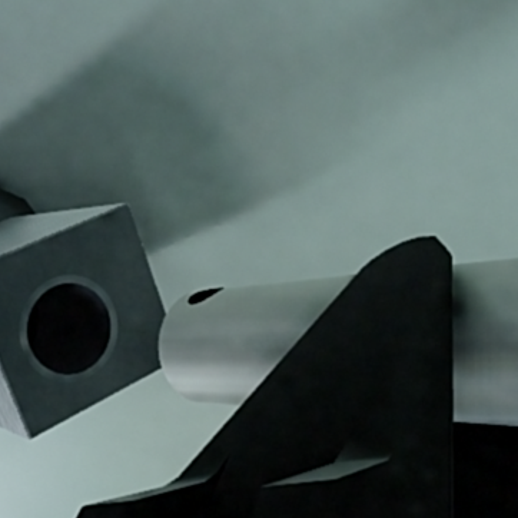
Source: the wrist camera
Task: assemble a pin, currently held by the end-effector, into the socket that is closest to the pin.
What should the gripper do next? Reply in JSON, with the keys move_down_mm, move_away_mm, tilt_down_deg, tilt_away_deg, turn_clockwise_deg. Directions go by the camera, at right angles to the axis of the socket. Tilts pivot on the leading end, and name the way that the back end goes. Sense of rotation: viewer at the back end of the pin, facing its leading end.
{"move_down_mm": 0.2, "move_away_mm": -0.7, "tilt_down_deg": 6, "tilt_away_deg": -3, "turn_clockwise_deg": 0}
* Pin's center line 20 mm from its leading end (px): [325, 344]
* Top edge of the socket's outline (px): [76, 283]
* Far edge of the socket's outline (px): [110, 334]
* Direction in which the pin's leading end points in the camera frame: [-0.60, 0.02, 0.80]
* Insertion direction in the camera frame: [-0.55, -0.07, 0.83]
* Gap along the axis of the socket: 35.2 mm
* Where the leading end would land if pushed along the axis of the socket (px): [74, 328]
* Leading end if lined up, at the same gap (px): [197, 347]
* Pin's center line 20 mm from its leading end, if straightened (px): [315, 362]
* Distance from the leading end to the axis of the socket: 0.7 mm
